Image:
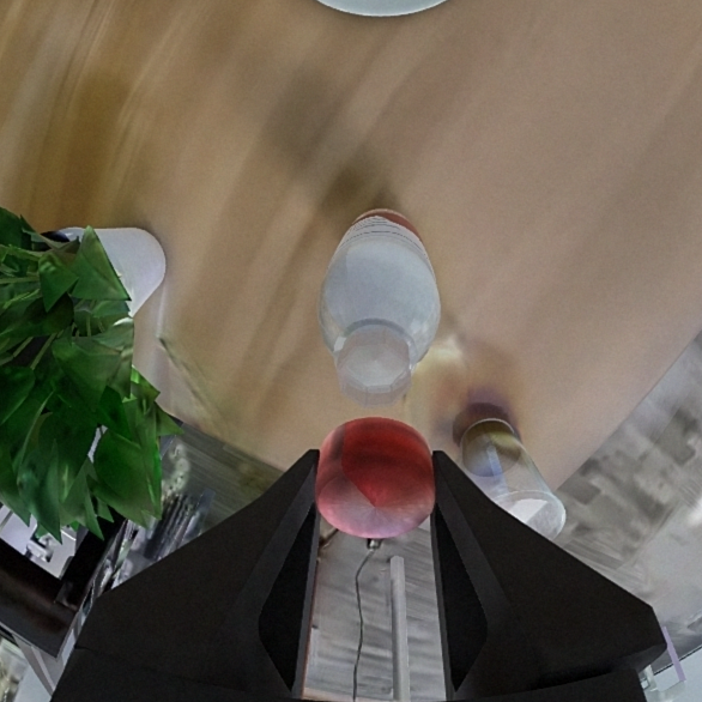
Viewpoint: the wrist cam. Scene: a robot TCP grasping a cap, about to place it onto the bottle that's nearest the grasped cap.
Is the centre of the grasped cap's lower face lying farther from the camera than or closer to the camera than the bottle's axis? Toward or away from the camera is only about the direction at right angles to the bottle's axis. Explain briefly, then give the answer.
Leading end at [375, 460], bottle at [373, 377]
Gap along the axis ≈ 34.6 mm
Pushed straight on, it lands at [378, 394]
Its miss has a component of 16.9 px farther from the camera
Scale that way ≈ 2.42 px/mm
Offset = 16.9 / 2.42 = 7.0 mm
So: Farther
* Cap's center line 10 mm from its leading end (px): [375, 486]
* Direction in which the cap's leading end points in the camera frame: [-0.01, -0.53, 0.85]
